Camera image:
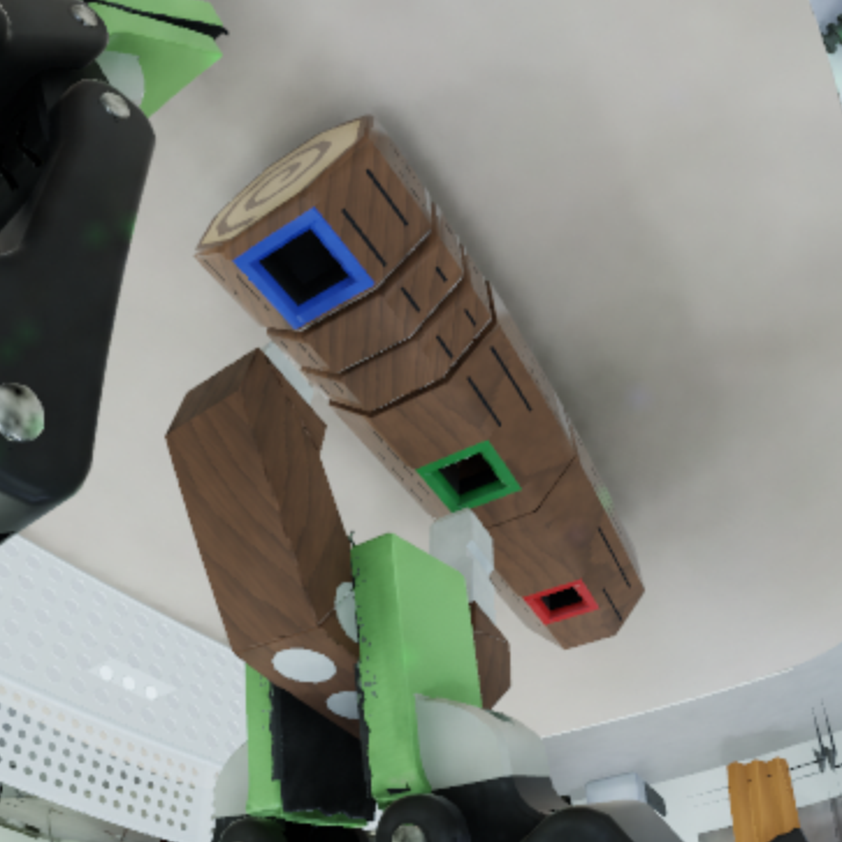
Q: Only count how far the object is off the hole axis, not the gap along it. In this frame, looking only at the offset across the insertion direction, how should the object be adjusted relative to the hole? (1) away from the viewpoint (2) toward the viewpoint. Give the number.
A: 2

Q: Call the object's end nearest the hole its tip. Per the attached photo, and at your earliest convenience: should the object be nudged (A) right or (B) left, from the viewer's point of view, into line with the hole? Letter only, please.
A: A

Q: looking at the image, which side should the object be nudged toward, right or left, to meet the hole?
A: right

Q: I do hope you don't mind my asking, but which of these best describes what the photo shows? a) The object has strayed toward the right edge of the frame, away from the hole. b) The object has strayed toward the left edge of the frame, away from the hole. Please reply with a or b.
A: b
